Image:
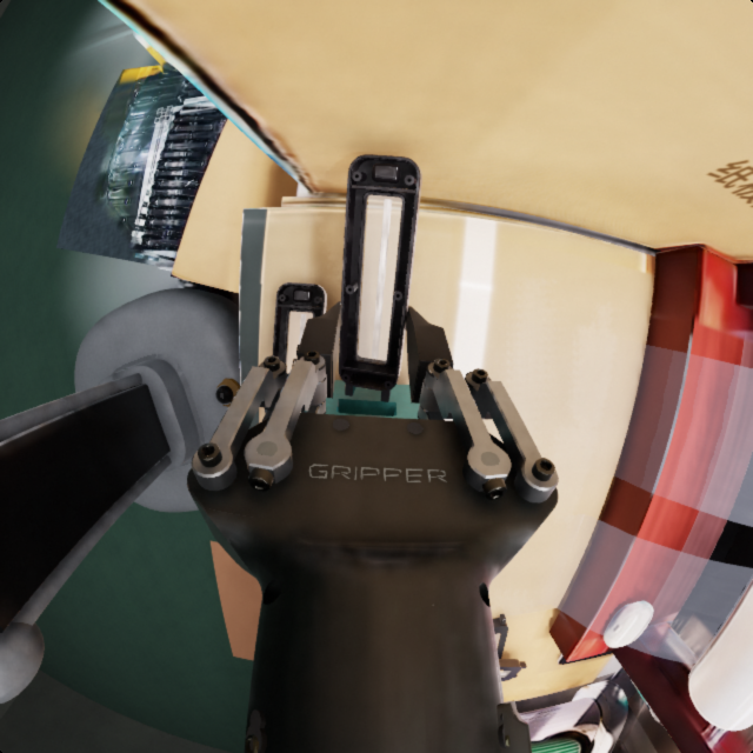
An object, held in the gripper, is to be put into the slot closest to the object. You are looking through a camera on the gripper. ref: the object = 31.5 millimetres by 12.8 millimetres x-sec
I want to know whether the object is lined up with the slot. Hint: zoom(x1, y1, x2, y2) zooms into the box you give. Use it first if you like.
zoom(200, 190, 500, 490)
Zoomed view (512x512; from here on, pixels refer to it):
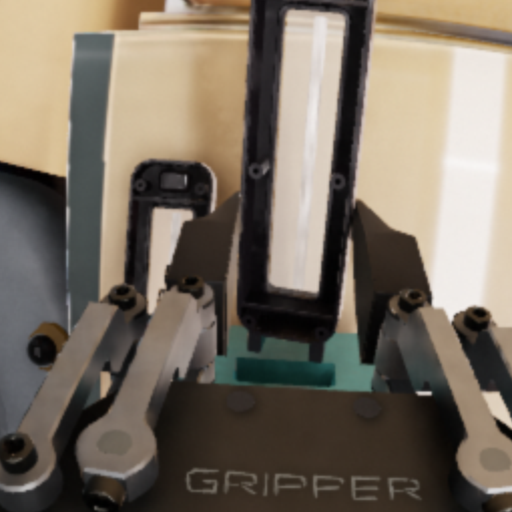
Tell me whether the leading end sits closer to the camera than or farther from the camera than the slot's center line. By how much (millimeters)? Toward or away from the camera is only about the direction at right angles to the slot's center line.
5.2 mm farther
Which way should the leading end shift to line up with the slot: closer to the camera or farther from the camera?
closer
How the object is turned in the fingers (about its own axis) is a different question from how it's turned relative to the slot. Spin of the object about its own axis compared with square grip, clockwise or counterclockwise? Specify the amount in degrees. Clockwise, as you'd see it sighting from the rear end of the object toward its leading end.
12° clockwise
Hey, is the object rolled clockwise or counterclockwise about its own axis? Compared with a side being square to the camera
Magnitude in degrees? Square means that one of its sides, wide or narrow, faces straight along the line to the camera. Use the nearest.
9° clockwise
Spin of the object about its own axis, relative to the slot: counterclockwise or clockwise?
clockwise
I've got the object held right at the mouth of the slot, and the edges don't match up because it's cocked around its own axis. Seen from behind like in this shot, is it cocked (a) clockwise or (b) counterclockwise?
a
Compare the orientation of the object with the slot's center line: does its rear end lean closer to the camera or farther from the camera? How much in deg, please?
0°
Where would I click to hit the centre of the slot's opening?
x=284, y=372
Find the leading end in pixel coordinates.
x=286, y=351
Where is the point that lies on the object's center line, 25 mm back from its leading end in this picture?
x=291, y=282
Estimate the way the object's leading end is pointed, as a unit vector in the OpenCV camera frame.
[-0.08, 0.86, 0.50]
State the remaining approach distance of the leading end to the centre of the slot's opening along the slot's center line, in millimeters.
4.5 mm
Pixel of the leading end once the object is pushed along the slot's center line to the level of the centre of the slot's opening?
x=285, y=362
